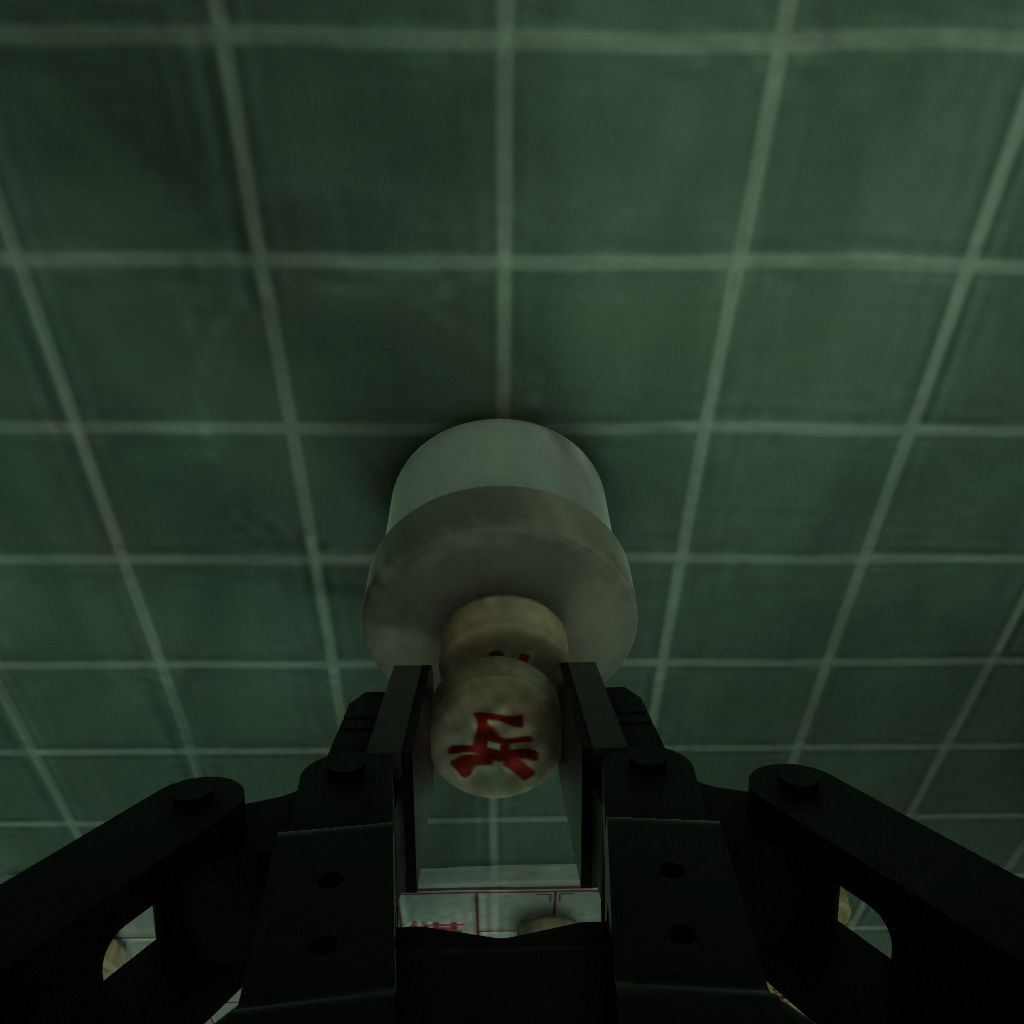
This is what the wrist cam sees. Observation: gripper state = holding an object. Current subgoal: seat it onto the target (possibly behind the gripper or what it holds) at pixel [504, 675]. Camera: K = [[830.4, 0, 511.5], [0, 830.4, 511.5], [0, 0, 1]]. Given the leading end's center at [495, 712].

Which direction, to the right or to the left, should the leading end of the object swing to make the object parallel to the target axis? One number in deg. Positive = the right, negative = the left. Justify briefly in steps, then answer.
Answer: Leading end at [495, 712]
10 mm back along its center line: [496, 742]
If it were straight, that would be at [495, 756]
The difference has a component of 0.5 px to the right
At about 5.6 px/mm, that's 0.5 / 5.6 = 0.1 mm
Its rear end leans asin(0.1 / 10) = 1° that way, so its leading end points to the left
=> 1

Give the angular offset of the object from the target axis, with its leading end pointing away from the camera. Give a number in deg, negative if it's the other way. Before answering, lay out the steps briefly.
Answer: If it were straight, the object would be seen about 51° from end-on
It's seen about 32° from end-on
Its rear end leans 51 - 32 = 19° nearer to the camera, so its leading end points further from the camera
=> 19

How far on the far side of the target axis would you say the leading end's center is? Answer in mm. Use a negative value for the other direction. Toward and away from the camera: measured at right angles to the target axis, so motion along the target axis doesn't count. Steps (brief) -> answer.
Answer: Leading end at [495, 712], target at [504, 675]
Gap along the axis ≈ 5.2 mm
Pushed straight on, it lands at [495, 691]
Its miss has a component of 15.7 px further from the camera
Scale that way ≈ 3.5 px/mm
Offset = 15.7 / 3.5 = 4.5 mm
=> 4.5

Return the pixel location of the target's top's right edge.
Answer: [569, 674]

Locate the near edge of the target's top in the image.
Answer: [504, 628]

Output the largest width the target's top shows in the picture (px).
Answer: 129

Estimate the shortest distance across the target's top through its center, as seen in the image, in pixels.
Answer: 88

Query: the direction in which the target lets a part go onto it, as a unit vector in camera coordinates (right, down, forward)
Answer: [-0.02, -0.60, 0.80]

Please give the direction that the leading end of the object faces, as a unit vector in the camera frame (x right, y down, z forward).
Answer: [-0.03, -0.31, 0.95]

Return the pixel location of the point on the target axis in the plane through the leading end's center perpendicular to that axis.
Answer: [504, 696]
